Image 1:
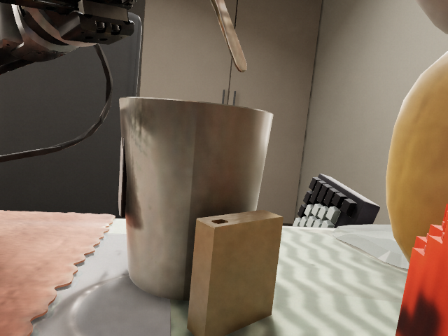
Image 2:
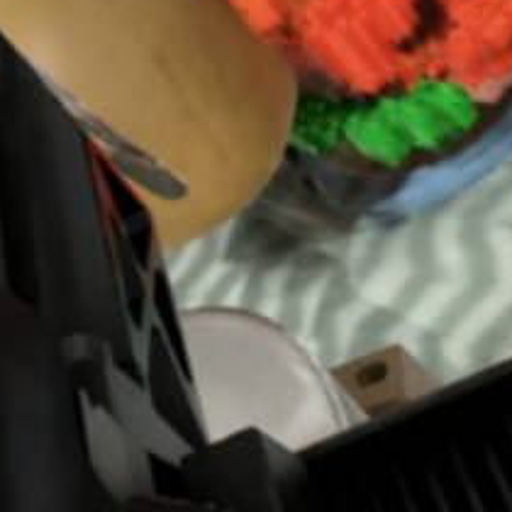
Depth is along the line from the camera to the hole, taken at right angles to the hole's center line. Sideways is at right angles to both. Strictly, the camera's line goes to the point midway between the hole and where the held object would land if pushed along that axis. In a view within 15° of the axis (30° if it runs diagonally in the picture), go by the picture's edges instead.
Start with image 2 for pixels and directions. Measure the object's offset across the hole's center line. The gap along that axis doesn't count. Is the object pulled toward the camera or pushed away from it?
pushed
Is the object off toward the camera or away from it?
away
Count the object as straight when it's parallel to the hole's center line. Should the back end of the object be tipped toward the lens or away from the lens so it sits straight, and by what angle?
Away from the lens, 28°
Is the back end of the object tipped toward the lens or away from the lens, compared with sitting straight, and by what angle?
Toward the lens, 28°
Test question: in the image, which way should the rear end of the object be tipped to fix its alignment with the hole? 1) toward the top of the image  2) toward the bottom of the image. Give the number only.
1
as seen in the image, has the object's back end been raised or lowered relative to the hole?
it's been lowered.
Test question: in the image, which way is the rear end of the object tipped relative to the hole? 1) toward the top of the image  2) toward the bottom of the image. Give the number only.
2
